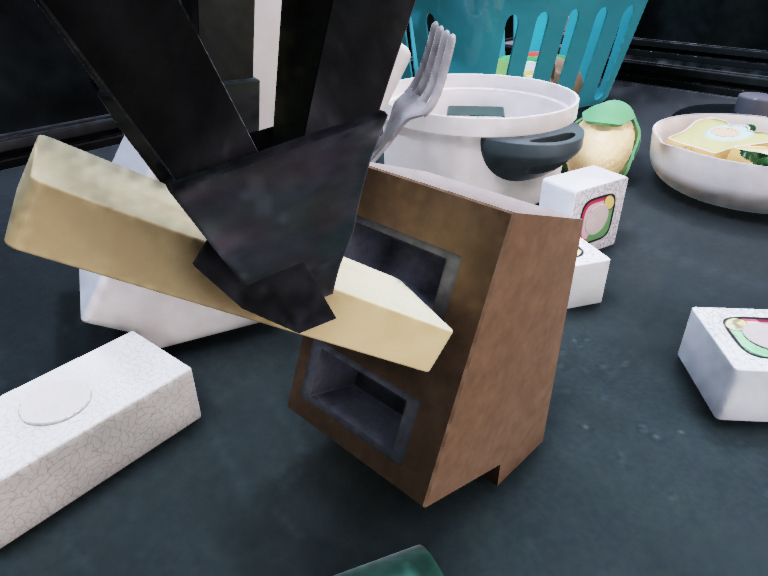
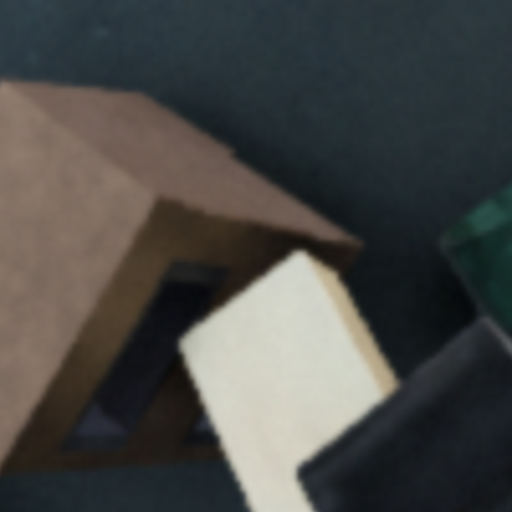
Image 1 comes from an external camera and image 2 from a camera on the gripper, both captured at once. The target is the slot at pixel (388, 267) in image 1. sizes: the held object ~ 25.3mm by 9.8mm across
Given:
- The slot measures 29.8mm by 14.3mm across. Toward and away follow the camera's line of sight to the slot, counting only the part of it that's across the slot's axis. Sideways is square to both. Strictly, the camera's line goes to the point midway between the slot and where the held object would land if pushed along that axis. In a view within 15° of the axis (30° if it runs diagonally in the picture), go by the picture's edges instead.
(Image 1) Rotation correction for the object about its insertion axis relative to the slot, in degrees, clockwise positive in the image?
-8

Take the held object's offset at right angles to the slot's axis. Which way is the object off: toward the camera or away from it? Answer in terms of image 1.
Toward the camera, 12.0 mm.

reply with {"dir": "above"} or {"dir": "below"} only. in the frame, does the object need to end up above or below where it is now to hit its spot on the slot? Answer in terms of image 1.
{"dir": "above"}

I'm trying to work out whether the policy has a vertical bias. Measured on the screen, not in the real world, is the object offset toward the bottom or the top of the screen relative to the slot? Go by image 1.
Bottom

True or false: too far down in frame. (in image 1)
True

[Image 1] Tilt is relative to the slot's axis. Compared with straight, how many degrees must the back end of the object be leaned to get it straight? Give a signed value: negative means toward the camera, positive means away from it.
-12°

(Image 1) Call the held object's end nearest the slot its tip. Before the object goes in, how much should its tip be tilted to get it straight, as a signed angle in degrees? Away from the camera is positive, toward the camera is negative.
+12°

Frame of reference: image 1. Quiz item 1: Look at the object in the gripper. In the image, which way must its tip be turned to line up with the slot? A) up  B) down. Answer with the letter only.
A
